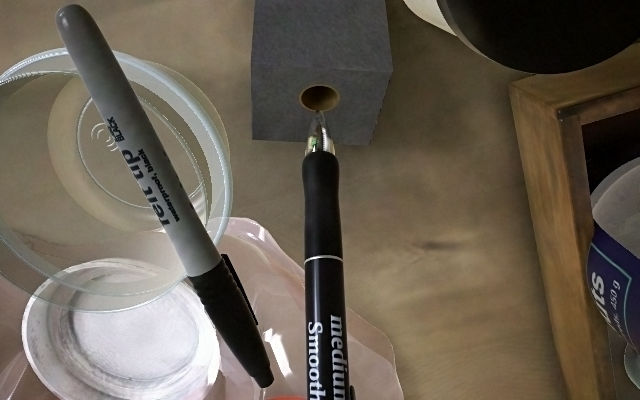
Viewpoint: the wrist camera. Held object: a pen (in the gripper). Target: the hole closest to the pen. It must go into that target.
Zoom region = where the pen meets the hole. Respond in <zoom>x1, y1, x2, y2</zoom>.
<zoom>230, 30, 410, 210</zoom>
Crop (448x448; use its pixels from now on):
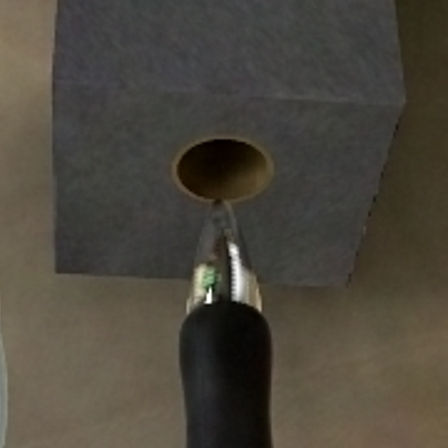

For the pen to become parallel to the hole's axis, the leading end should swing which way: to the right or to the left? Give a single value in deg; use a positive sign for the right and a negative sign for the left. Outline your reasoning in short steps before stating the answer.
Leading end at (220, 204)
30 mm back along its center line: (227, 406)
If it were straight, that would be at (224, 399)
The difference has a component of 3.2 px to the right
At about 8.3 px/mm, that's 3.2 / 8.3 = 0.4 mm
Its back end leans asin(0.4 / 30) = 1° that way, so its leading end points to the left
Answer: +1

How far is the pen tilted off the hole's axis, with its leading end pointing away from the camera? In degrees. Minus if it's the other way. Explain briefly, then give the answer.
If it were straight, the pen would be seen about 50° from end-on
It's seen about 54° from end-on
Its back end leans 54 - 50 = 4° further from the camera, so its leading end points nearer to the camera
Answer: -4

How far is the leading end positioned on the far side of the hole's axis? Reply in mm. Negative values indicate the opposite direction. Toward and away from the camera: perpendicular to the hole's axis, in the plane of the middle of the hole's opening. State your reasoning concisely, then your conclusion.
Leading end at (220, 204), hole at (222, 170)
Gap along the axis ≈ 8.2 mm
Pushed straight in, it lands at (219, 156)
Its miss has a component of 13.8 px nearer to the camera
Scale that way ≈ 4.97 px/mm
Offset = 13.8 / 4.97 = 2.8 mm
Answer: -2.8

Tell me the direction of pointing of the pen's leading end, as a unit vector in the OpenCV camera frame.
[-0.03, -0.89, 0.45]
